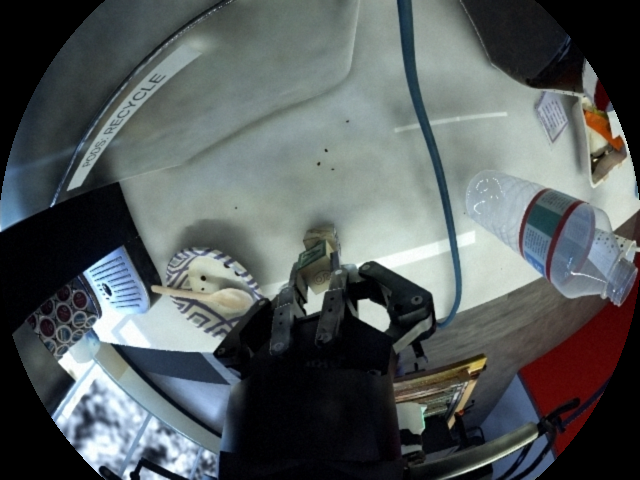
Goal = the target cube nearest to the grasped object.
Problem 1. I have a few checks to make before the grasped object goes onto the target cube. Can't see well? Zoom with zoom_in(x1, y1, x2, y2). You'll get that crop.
zoom_in(280, 230, 380, 330)
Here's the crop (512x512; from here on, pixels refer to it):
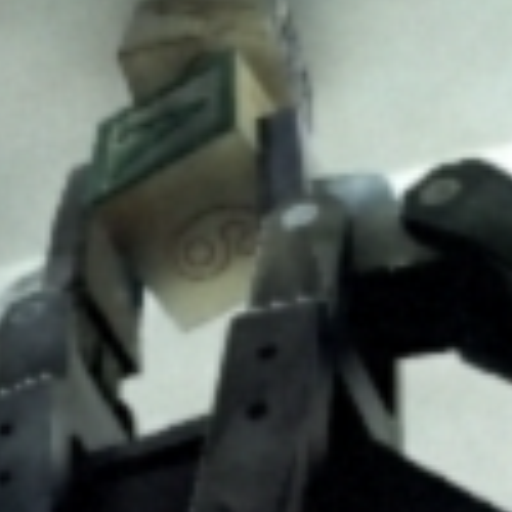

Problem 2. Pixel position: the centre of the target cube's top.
(216, 107)

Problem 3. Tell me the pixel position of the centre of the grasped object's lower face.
(208, 147)

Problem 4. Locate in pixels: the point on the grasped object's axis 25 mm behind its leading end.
(205, 220)

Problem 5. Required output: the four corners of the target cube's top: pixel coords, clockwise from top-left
(114, 52), (273, 15), (314, 159), (163, 192)

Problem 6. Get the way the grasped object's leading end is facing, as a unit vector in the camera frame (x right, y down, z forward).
[0.02, -0.41, 0.91]

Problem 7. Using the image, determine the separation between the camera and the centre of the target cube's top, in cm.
21.3 cm

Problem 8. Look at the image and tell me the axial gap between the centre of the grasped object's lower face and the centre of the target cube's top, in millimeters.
5.4 mm

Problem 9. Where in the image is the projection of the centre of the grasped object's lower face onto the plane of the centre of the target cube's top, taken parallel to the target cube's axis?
(210, 134)

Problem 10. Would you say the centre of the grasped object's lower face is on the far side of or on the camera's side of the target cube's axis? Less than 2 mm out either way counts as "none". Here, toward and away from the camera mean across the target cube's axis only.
Far side

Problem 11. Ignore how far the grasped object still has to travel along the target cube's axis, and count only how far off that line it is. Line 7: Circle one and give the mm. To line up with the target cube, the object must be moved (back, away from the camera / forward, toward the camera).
Forward, toward the camera, 5.8 mm

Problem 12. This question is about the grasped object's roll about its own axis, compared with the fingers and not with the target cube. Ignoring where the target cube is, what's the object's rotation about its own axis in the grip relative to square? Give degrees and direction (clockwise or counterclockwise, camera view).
8° counterclockwise

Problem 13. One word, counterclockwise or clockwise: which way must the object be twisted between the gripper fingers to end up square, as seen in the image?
clockwise

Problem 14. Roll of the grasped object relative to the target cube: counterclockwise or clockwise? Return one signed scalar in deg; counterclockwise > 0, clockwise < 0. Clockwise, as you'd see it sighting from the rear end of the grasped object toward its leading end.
16

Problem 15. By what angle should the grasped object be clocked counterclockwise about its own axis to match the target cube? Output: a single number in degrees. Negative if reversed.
-16
